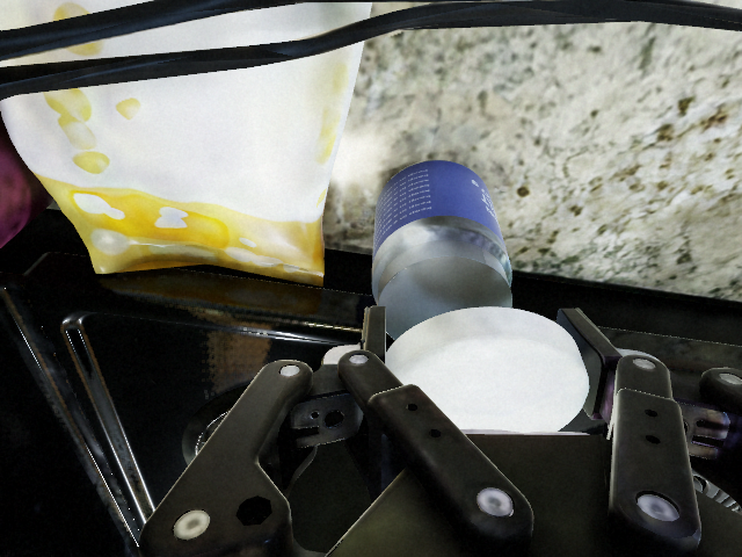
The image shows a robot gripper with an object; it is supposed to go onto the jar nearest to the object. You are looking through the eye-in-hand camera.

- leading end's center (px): [477, 375]
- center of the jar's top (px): [444, 310]
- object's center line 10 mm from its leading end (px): [481, 401]
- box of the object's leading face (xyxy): [379, 306, 579, 426]
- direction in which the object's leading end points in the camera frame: [0.03, -0.66, 0.75]
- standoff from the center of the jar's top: 44.3 mm
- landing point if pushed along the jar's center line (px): [460, 288]
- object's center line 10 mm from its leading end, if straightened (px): [481, 400]

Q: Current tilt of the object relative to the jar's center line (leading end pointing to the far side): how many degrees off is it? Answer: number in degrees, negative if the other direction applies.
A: -1

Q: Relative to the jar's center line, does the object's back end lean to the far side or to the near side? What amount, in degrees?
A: far side, 1°

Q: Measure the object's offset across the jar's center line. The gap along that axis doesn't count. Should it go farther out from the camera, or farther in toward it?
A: Farther out from the camera, 11.4 mm.
